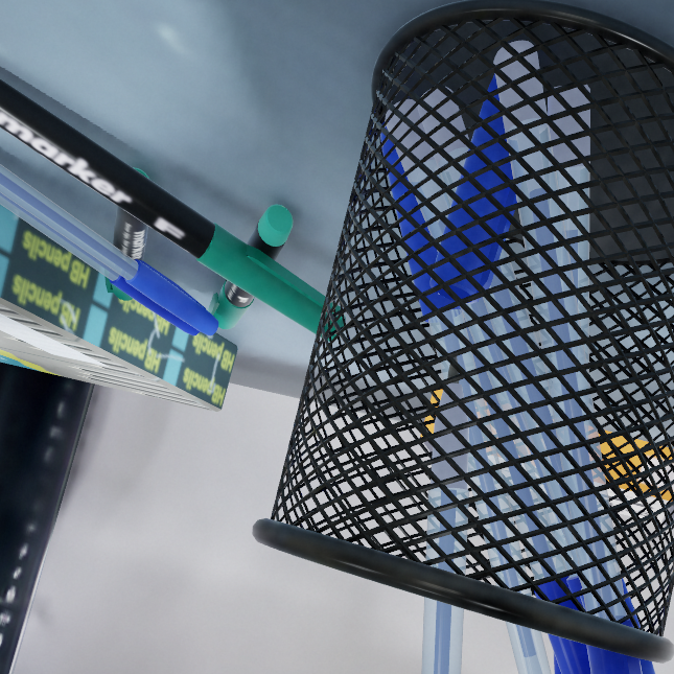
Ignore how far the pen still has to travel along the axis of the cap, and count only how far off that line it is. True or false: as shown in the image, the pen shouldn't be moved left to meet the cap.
False

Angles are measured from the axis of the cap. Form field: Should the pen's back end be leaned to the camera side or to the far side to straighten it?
The back end should be leaned 2° to the far side.

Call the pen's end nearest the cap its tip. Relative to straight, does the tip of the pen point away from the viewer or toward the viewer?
away

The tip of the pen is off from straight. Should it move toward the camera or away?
toward

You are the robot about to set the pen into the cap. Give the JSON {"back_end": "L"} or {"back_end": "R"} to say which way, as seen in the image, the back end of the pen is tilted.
{"back_end": "R"}

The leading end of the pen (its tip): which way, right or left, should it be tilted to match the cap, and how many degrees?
Right, 14°

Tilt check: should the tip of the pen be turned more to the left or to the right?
right

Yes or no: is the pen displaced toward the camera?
Yes
